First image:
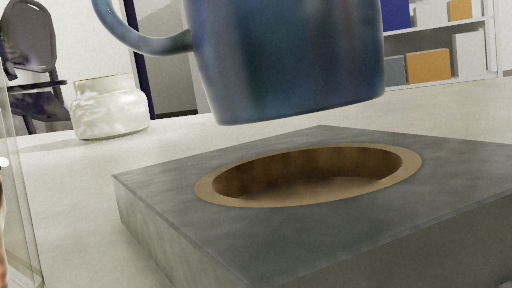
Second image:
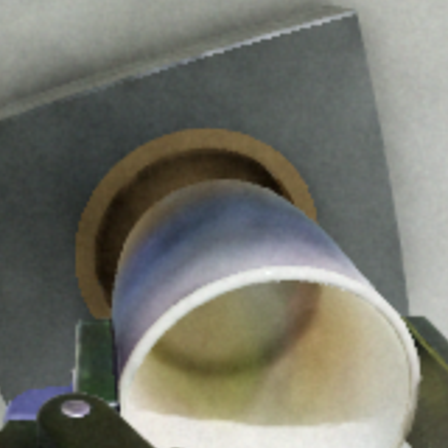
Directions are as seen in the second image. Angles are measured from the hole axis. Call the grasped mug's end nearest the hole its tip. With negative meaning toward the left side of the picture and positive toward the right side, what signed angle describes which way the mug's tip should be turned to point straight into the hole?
-5°
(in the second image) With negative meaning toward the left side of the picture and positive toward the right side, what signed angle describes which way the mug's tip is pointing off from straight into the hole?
+5°
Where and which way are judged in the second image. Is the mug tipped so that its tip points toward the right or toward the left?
Its tip points toward the right.
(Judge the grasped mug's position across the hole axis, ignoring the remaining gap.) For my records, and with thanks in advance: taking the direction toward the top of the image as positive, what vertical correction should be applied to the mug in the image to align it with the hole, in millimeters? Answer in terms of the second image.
-1 mm
